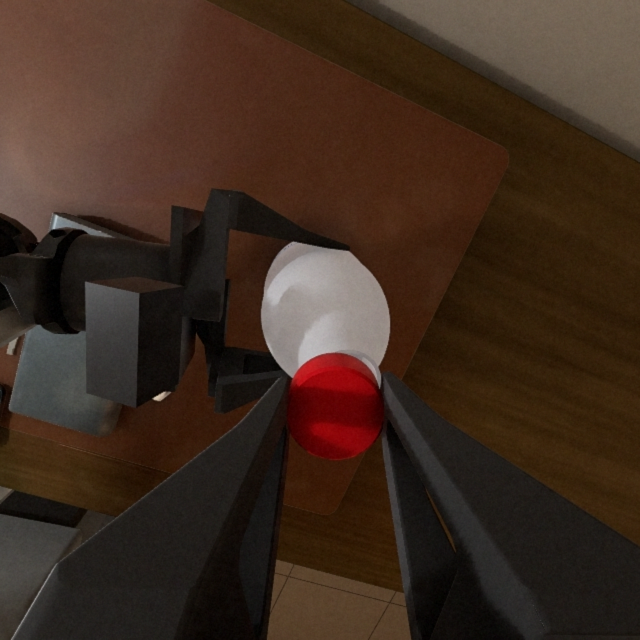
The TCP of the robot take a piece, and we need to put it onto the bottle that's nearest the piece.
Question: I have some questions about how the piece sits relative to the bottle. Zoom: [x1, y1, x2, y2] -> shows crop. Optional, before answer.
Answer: [260, 310, 440, 490]
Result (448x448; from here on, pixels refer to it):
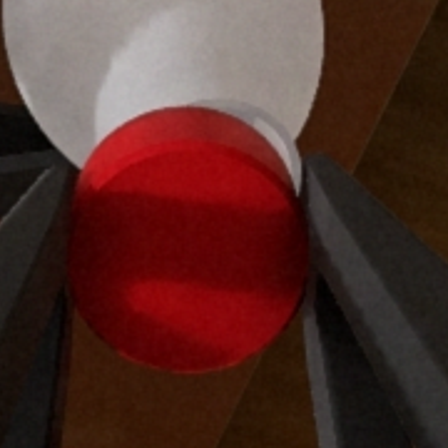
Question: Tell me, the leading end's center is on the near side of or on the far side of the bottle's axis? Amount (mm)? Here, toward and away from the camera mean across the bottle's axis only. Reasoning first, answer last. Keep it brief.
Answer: Leading end at (184, 213), bottle at (215, 181)
Gap along the axis ≈ 2.2 mm
Pushed straight on, it lands at (183, 206)
Its miss has a component of 15.4 px to the far side
Scale that way ≈ 6.5 px/mm
Offset = 15.4 / 6.5 = 2.4 mm
Answer: 2.4 mm to the far side
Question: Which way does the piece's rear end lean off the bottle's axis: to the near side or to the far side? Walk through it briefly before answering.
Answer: Leading end at (184, 213)
10 mm back along its center line: (186, 244)
If it were straight, that would be at (193, 249)
The difference has a component of 6.4 px to the near side
At about 7.05 px/mm, that's 6.4 / 7.05 = 0.9 mm
Its rear end leans asin(0.9 / 10) = 5° that way, so its leading end points to the far side
Answer: near side
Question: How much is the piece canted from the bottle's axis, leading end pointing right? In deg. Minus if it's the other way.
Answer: 3
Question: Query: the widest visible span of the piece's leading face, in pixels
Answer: 225
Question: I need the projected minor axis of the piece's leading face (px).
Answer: 211
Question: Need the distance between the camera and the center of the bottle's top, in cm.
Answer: 12.6 cm
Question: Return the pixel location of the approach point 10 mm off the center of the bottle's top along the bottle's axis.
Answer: (226, 213)
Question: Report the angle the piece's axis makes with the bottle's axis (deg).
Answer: 6
